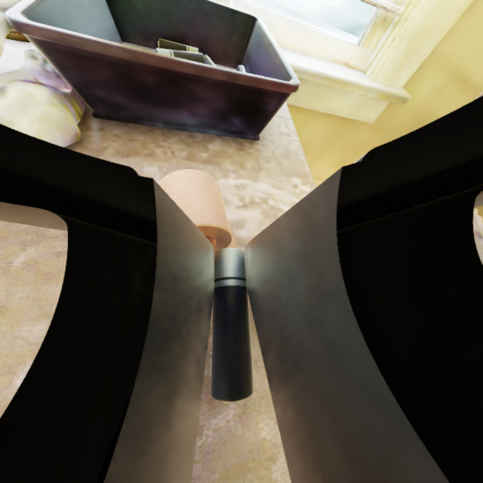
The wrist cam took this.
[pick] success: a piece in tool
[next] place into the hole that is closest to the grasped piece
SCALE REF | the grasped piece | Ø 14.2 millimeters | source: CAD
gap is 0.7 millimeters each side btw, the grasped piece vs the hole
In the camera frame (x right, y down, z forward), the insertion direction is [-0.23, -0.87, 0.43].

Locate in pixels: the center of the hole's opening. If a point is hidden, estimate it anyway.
(197, 245)

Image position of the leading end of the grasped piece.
(229, 251)

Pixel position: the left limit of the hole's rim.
(178, 248)

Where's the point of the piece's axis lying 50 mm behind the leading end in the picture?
(232, 395)

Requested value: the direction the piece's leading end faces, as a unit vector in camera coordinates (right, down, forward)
[-0.05, -0.90, 0.43]

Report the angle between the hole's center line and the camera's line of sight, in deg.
63 deg

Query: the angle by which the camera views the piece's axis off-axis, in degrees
68 deg

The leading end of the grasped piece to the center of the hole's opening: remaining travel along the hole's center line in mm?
3.5 mm

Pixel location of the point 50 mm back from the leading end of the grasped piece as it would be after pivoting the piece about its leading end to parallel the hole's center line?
(261, 391)

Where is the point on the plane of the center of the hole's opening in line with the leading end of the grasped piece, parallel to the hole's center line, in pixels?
(227, 244)

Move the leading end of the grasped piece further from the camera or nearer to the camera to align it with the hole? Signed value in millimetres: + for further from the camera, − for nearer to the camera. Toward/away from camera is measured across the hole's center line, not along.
-4.5

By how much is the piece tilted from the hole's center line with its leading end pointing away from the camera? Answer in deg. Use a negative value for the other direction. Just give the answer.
-1

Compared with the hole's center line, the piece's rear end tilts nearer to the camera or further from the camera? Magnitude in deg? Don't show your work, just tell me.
further, 1 deg

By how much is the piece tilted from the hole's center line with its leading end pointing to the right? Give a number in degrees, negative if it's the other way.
11

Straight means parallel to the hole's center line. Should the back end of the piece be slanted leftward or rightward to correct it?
It should be slanted rightward.
